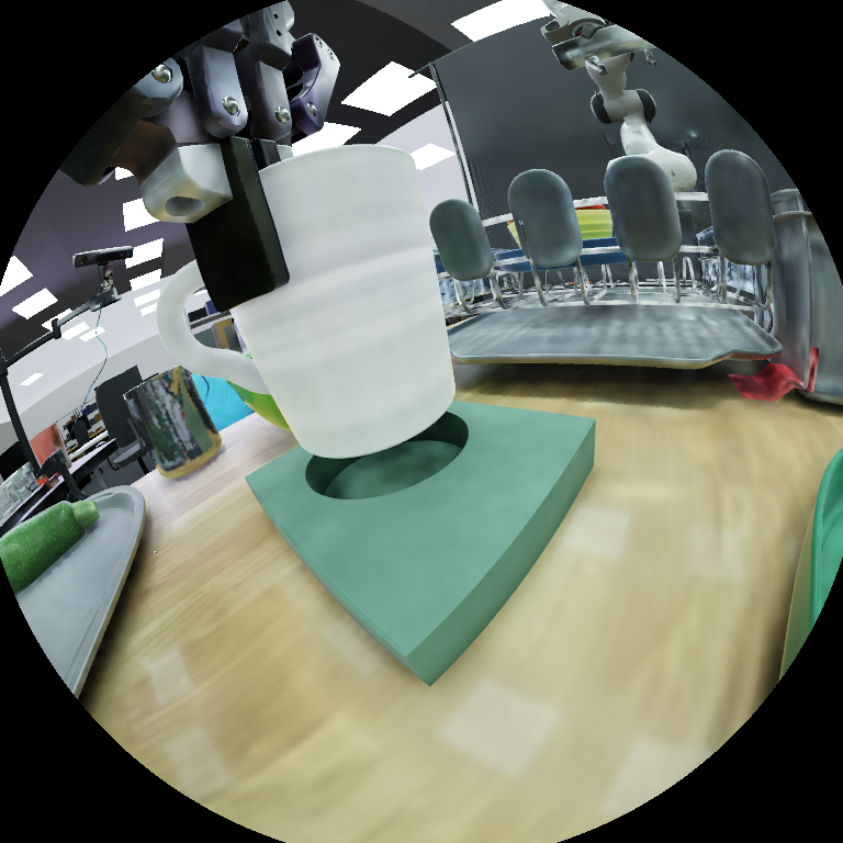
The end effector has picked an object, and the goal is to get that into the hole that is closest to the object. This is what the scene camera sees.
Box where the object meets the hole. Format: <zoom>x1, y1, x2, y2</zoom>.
<zoom>130, 80, 600, 550</zoom>
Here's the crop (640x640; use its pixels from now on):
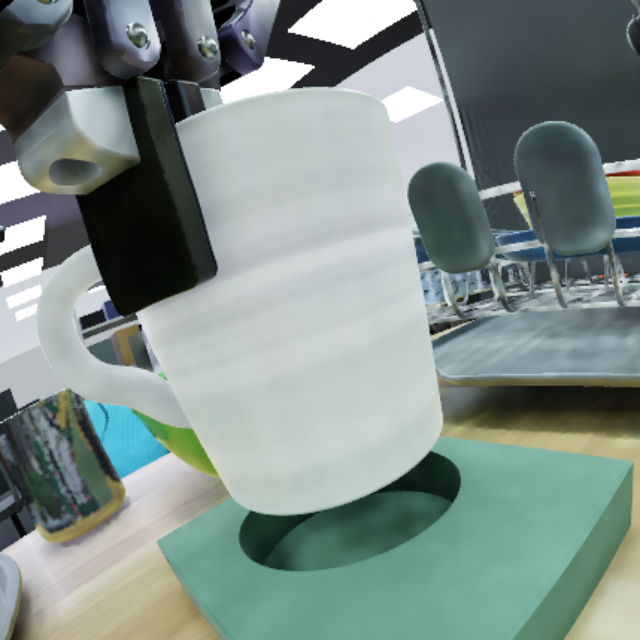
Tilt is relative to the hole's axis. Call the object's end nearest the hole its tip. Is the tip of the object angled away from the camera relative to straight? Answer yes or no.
yes
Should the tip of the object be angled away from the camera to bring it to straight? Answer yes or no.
no
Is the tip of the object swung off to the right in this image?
Yes.
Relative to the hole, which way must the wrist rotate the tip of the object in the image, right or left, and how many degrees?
Left, 2 degrees
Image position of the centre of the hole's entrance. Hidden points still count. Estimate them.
[346, 497]
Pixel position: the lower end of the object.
[332, 445]
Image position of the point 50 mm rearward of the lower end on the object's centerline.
[274, 274]
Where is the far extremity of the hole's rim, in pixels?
[334, 459]
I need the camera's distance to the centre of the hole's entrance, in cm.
12.2 cm
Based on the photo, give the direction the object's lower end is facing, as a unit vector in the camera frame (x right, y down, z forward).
[0.24, 0.83, 0.51]
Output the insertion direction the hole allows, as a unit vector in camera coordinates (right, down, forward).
[0.23, 0.89, 0.39]
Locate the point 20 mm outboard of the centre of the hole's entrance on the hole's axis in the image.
[326, 434]
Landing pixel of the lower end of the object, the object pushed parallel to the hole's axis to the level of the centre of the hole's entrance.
[348, 492]
